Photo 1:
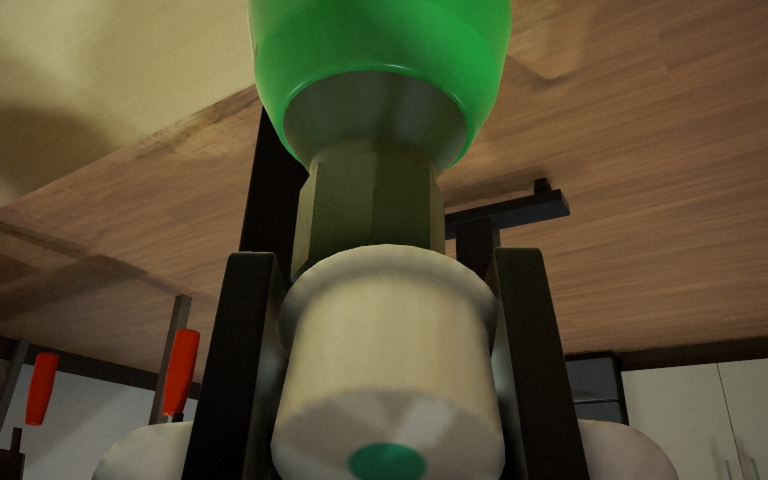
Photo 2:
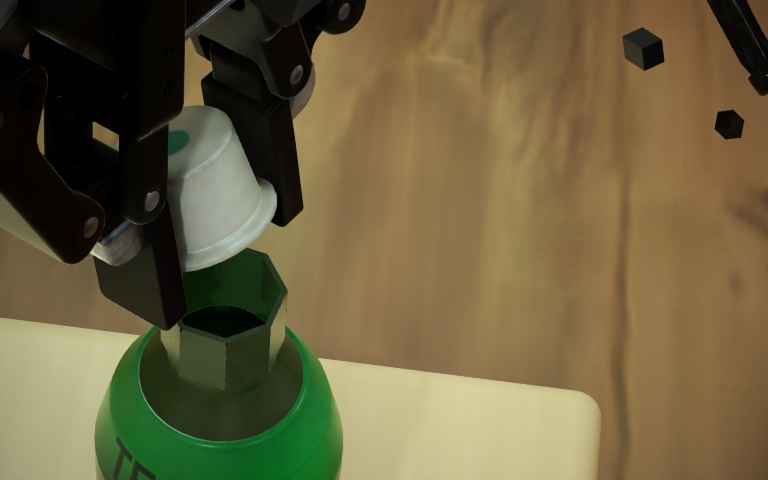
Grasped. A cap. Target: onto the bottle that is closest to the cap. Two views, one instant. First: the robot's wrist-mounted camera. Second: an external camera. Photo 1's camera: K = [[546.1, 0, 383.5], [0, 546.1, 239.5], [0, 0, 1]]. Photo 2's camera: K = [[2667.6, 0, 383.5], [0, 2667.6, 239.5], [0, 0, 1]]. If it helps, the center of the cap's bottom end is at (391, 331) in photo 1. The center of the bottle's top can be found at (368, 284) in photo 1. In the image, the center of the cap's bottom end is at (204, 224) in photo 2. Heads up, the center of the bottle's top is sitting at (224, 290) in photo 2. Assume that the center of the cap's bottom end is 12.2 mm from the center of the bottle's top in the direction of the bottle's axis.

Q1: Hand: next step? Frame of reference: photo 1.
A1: Swing the cap's back end 27° farther from the camera, pivoting on its leading end. Move the cap 4.3 mm left and 10.4 mm farther from the camera. Then push it straight on.
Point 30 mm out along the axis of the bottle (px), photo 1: (359, 454)
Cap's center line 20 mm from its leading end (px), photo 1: (386, 442)
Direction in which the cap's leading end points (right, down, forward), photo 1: [0.04, -0.59, 0.80]
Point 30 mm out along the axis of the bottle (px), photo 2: (226, 213)
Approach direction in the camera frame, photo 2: [-0.06, 0.59, 0.80]
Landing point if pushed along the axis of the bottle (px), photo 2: (203, 255)
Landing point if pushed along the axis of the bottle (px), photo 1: (393, 262)
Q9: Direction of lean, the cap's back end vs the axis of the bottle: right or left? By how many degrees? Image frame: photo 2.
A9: Left, 21°
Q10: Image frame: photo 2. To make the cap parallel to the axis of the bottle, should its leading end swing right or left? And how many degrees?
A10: Left, 21°
